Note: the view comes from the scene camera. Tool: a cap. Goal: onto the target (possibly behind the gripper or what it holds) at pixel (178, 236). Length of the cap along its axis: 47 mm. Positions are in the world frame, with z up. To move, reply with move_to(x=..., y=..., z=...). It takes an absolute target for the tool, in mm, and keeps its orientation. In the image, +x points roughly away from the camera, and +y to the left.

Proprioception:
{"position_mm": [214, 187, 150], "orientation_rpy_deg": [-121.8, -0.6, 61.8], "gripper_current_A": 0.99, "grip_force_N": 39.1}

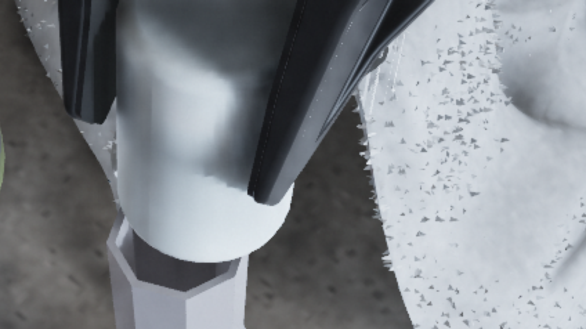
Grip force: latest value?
39.1 N
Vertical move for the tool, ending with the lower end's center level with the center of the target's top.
move_to(x=214, y=187, z=147)
